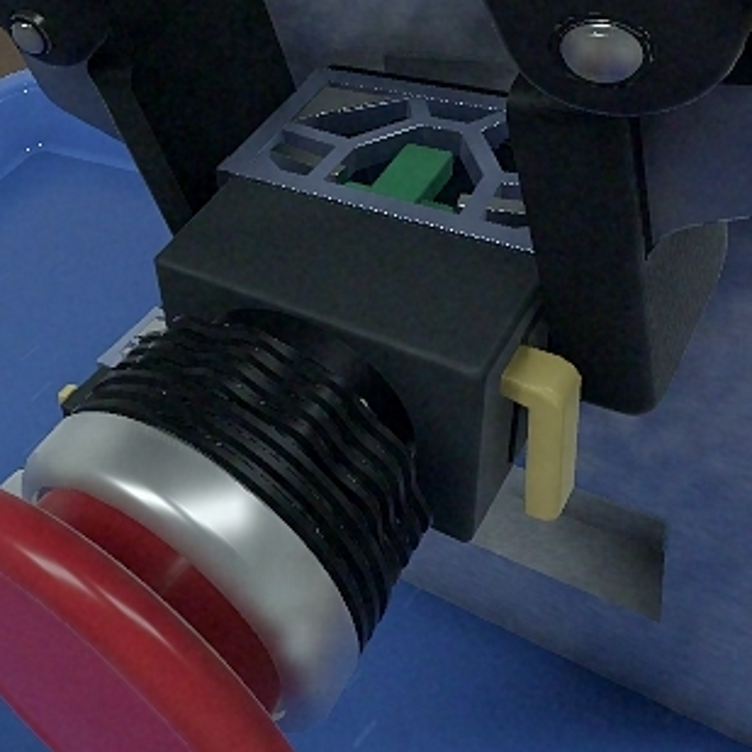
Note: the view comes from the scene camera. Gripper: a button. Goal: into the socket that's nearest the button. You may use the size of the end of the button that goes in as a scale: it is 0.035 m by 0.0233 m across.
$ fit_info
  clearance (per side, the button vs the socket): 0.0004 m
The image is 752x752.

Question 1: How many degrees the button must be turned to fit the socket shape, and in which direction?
6° counterclockwise

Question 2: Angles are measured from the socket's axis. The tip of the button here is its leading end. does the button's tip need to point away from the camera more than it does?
no

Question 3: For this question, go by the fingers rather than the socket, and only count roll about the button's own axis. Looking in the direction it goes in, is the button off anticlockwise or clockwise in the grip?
clockwise

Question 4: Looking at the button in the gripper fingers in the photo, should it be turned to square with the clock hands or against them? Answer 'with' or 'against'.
against

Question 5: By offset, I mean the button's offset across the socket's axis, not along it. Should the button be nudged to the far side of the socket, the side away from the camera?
No

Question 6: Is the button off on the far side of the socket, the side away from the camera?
Yes
